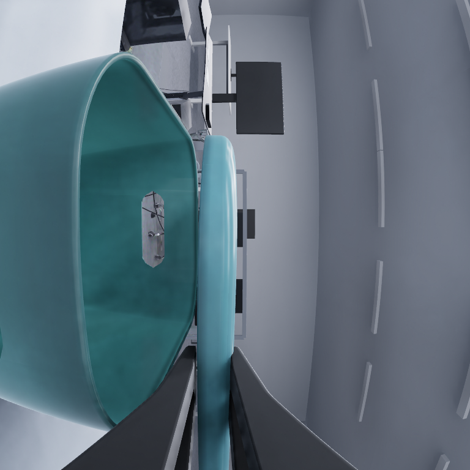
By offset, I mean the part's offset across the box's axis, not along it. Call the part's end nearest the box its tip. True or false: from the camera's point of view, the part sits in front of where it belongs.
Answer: False
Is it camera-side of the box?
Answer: No.
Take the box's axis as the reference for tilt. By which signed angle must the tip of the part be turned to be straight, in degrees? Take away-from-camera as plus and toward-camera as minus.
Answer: +5°
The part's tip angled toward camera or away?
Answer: toward
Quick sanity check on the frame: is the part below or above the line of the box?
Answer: Below
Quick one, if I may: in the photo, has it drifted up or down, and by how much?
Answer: Down, 36.1 mm
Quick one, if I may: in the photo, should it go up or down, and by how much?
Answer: Up, 36.1 mm
